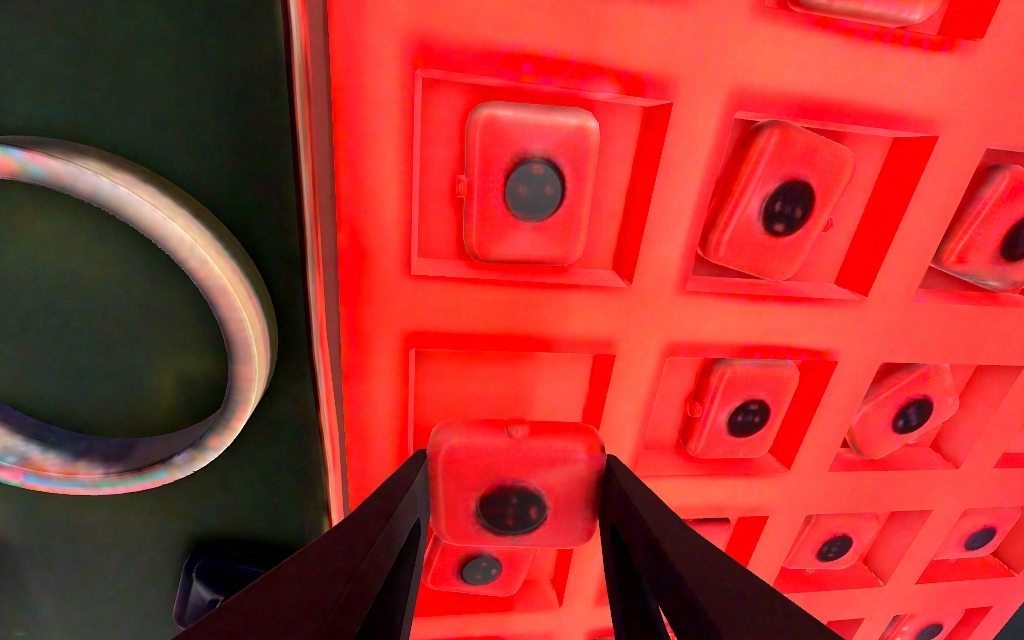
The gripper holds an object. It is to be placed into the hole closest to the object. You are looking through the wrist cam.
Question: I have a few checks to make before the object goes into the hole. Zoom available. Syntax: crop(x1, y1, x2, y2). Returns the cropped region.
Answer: crop(250, 230, 650, 630)
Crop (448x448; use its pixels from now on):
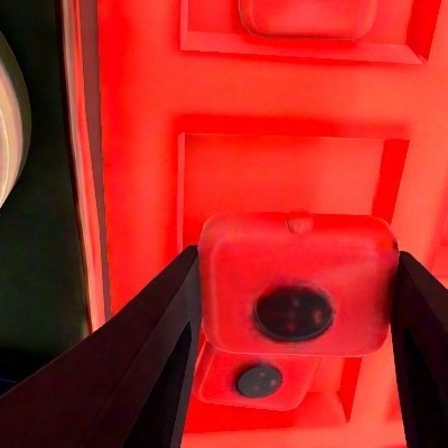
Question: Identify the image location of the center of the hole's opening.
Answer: [289, 211]
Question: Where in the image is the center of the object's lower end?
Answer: [296, 273]
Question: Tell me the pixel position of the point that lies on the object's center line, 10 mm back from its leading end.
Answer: [296, 308]
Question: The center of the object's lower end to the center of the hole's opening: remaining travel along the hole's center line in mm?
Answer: 29.2 mm
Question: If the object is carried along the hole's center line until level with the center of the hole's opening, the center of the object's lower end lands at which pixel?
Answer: [281, 196]
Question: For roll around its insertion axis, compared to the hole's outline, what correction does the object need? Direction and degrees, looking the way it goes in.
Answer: Clockwise 5°
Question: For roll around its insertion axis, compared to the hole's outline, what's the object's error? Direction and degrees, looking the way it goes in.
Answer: Counterclockwise 5°
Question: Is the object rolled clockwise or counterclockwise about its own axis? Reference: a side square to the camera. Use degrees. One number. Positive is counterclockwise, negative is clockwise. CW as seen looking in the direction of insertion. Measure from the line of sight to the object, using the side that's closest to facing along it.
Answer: -1
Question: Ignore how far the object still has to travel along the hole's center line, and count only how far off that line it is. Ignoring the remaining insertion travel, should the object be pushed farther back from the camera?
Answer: Yes.
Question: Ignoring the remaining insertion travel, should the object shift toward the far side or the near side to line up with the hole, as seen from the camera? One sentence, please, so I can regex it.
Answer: It should shift toward the far side.
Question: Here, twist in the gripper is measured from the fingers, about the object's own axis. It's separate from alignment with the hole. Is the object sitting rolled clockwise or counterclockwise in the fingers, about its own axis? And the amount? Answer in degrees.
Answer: 0°
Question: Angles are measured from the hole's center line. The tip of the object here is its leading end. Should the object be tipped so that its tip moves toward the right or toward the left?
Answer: Its tip should move toward the left.
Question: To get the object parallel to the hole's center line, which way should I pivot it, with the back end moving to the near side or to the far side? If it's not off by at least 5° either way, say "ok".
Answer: ok
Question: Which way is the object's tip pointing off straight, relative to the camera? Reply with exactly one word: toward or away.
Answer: away
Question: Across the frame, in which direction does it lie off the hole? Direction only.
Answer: left
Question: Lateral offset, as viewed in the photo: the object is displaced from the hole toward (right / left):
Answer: Left
